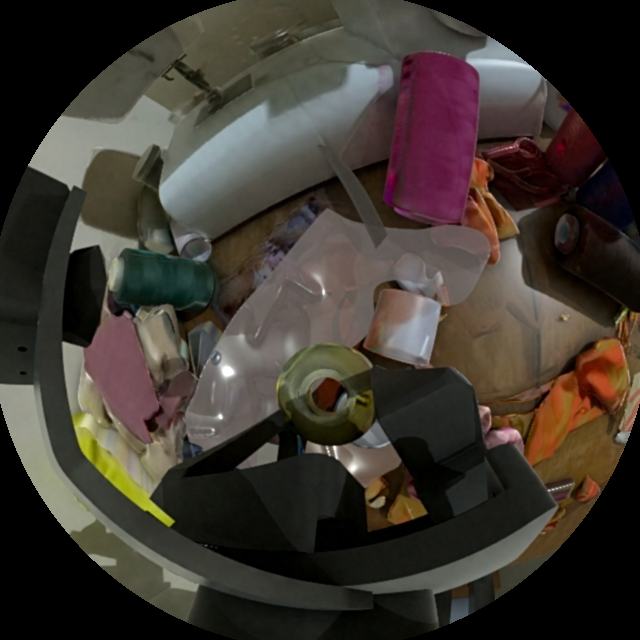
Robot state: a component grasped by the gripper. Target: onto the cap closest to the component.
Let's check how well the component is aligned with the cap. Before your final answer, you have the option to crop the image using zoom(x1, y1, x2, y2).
zoom(250, 290, 490, 530)
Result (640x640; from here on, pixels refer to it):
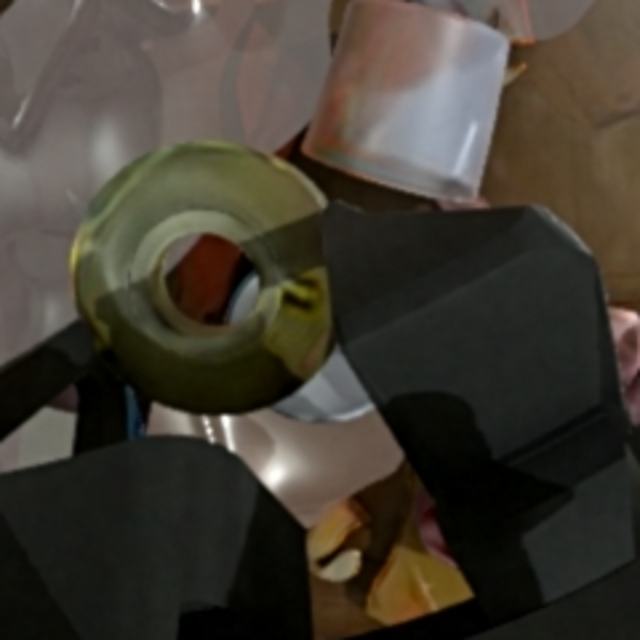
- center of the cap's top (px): [314, 342]
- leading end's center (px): [213, 276]
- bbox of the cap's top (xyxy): [222, 252, 411, 423]
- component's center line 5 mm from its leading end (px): [208, 281]
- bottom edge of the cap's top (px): [308, 424]
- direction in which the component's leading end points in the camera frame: [0.27, 0.10, 0.96]
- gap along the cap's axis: 11 mm
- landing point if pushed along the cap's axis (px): [229, 263]
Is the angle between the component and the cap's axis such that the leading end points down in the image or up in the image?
down
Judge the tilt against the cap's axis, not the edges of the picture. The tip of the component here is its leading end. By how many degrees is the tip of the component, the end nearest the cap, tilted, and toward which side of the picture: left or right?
7° to the left
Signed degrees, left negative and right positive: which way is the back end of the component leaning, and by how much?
+7°
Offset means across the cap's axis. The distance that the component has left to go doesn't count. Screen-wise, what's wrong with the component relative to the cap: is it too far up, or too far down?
It's too far up on the screen.
